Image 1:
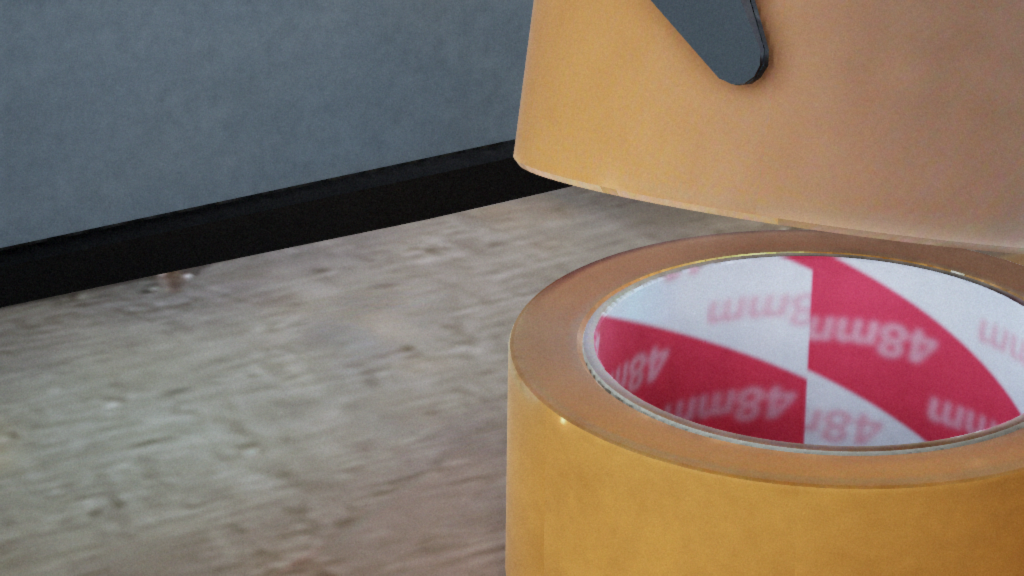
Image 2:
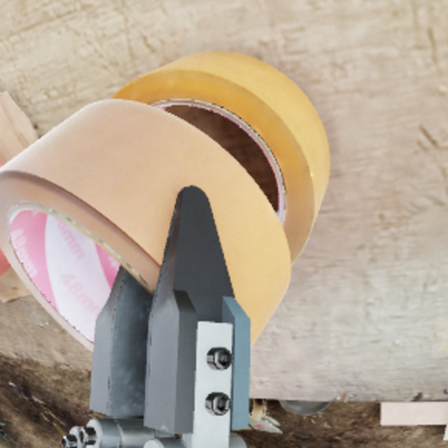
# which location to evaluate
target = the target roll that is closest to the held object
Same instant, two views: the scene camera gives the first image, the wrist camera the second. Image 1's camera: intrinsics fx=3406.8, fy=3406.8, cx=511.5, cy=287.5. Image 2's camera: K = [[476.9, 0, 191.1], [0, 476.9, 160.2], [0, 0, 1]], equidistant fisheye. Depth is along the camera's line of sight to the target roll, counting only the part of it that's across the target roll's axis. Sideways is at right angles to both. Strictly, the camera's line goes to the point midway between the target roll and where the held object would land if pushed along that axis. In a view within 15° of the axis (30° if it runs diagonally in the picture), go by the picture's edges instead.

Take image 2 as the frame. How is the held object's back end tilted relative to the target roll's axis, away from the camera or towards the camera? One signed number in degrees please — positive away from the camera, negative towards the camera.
17
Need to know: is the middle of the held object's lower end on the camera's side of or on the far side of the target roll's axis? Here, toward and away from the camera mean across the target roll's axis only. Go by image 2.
Far side
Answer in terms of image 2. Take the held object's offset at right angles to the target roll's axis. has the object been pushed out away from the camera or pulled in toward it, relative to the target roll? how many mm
pushed out away from the camera, 0.7 mm
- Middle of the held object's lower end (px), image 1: (834, 204)
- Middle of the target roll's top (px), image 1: (827, 344)
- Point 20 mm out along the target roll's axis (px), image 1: (834, 230)
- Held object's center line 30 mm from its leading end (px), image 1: (861, 18)
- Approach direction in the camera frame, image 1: [-0.01, 0.92, 0.39]
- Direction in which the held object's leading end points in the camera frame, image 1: [-0.13, 0.98, 0.12]
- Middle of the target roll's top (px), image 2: (190, 193)
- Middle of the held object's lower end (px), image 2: (164, 221)
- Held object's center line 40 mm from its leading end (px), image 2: (96, 295)
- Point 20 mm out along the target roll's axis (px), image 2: (169, 215)
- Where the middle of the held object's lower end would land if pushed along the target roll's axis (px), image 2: (190, 194)
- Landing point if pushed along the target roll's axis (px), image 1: (827, 343)
